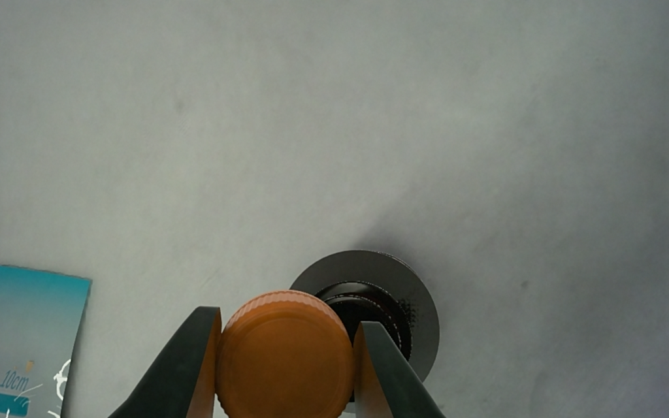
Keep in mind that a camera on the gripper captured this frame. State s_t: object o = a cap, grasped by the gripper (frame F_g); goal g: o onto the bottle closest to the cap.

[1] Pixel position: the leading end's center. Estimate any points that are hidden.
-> (284, 355)
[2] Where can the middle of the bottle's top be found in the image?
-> (347, 349)
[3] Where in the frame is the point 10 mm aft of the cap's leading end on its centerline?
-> (284, 365)
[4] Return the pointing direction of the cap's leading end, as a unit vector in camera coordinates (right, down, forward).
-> [-0.08, 0.01, 1.00]
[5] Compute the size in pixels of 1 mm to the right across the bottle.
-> 4.4
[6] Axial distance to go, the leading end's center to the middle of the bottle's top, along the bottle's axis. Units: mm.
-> Hard to tell from nearly end-on: probably 0 to 14 mm. A side view would settle it.
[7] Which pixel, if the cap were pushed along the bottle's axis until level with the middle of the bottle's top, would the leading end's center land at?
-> (288, 352)
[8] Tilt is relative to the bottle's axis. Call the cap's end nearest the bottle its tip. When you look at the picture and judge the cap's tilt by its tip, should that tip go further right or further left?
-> The tip should go further right.
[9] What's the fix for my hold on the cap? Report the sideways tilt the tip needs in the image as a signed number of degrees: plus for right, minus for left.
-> 10.5°
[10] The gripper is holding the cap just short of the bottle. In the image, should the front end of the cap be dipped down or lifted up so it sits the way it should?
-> down
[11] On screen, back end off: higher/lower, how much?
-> Lower, 3.3°
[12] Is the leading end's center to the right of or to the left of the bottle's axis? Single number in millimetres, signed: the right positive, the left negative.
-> -13.4
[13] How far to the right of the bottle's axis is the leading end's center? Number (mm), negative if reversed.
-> -13.4
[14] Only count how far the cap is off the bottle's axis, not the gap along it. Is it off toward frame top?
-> No
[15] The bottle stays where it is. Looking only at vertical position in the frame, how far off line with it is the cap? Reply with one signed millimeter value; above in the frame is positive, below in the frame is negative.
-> -0.9 mm
